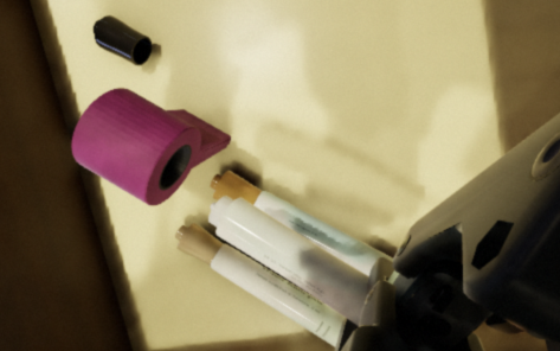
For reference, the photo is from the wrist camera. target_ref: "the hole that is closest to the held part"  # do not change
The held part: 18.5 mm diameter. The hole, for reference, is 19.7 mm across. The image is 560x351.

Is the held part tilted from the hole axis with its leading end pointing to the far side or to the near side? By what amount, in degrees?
far side, 9°
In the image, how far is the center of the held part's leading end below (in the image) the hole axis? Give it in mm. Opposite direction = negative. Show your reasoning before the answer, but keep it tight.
Leading end at [211, 204], hole at [175, 167]
Gap along the axis ≈ 19.8 mm
Pushed straight in, it lands at [171, 181]
Its miss has a component of 14.2 px toward the bottom of the picture
Scale that way ≈ 2.4 px/mm
Offset = 14.2 / 2.4 = 5.9 mm
Answer: 5.9
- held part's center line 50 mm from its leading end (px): [313, 269]
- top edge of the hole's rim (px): [188, 147]
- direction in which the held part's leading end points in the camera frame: [-0.85, -0.49, 0.22]
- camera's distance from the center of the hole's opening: 14.3 cm
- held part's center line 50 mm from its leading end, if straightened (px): [314, 265]
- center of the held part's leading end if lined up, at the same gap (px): [216, 191]
